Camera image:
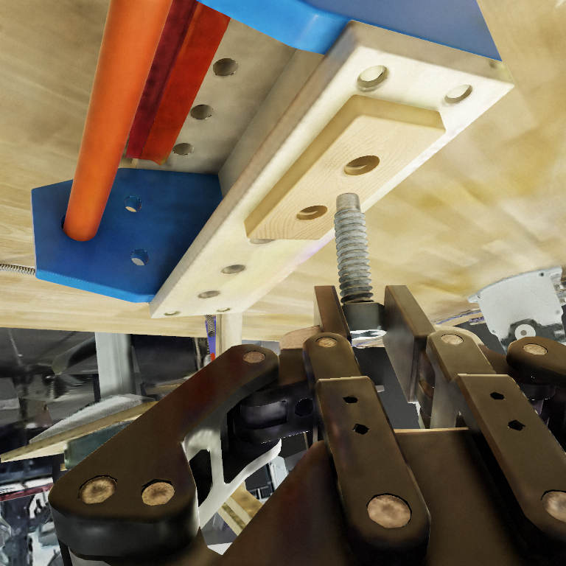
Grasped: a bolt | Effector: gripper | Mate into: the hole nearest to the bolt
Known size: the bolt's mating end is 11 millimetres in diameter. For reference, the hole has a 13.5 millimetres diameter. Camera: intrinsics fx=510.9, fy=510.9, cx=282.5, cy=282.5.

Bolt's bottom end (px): [347, 196]
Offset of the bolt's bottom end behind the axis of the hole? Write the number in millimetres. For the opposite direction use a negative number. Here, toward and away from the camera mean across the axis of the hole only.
-2
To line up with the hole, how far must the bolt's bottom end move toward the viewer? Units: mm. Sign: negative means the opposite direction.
-2
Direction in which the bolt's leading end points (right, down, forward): [-0.05, -0.96, 0.28]
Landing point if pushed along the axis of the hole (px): [339, 170]
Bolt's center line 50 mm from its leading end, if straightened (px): [384, 328]
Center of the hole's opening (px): [362, 166]
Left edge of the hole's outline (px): [344, 172]
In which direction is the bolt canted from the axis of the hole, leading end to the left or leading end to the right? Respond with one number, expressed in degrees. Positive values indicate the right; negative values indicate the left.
+9
